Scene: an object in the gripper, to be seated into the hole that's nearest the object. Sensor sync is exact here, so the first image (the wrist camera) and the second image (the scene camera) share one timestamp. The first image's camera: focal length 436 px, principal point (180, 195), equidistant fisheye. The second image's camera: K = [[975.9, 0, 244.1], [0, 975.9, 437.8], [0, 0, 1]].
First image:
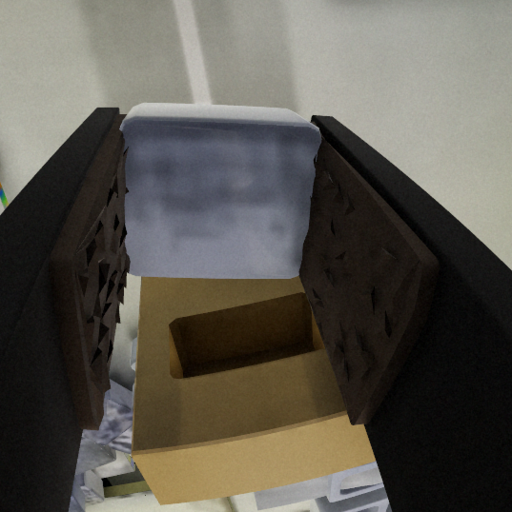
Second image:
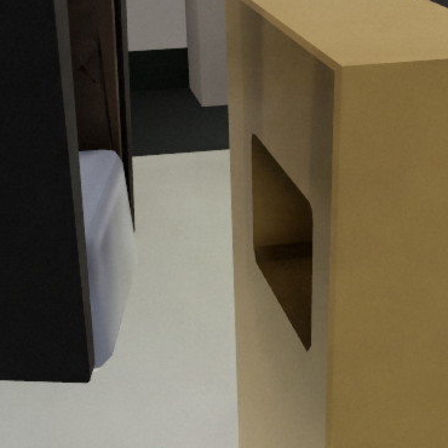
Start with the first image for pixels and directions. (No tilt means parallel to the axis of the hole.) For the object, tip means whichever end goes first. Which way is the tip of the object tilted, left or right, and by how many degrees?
Left, 13.6 degrees
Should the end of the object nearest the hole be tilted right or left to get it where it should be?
right
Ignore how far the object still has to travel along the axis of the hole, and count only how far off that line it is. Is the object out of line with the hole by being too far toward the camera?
Yes
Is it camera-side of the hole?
Yes.
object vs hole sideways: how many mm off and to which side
4 mm, left
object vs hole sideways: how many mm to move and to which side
4 mm, right
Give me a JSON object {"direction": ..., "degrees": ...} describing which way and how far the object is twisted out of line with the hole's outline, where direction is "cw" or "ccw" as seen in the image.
{"direction": "cw", "degrees": 2.1}
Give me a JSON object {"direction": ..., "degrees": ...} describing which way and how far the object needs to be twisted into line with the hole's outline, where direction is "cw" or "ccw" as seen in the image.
{"direction": "ccw", "degrees": 2.1}
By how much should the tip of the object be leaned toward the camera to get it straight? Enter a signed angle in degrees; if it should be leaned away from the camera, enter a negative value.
-3.9°
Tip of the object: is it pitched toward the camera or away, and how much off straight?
Toward, 3.9°
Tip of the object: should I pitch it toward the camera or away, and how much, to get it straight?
Away, 3.9°
